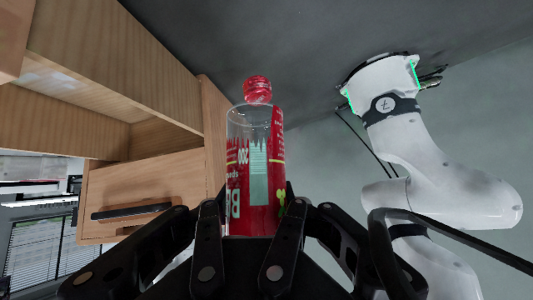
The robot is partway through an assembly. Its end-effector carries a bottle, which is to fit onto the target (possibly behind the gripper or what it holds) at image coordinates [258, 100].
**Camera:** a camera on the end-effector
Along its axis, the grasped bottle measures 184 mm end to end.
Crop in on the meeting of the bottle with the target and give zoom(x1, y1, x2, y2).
zoom(180, 70, 340, 230)
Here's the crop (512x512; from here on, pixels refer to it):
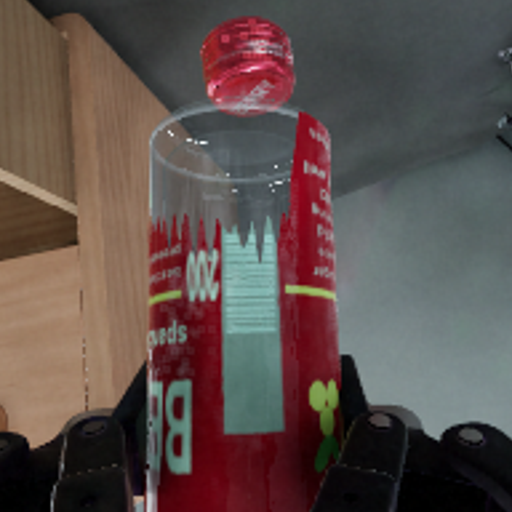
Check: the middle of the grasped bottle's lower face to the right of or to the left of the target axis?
Left
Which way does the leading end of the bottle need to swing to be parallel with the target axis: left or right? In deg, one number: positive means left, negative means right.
6
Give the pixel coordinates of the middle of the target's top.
(252, 98)
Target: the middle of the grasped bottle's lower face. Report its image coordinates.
(240, 135)
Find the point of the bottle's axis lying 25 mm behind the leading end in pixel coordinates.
(241, 213)
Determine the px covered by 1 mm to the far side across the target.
1.7
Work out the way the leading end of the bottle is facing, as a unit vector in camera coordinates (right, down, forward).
[-0.03, -0.97, 0.23]
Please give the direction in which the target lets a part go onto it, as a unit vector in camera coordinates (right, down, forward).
[-0.14, -0.96, 0.22]
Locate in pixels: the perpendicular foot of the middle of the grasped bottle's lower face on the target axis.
(257, 130)
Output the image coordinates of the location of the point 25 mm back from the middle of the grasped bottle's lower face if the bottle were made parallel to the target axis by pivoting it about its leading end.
(250, 212)
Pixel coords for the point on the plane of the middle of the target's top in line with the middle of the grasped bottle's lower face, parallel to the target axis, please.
(235, 103)
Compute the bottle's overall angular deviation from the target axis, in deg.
6
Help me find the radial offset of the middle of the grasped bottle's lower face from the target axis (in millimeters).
5.8
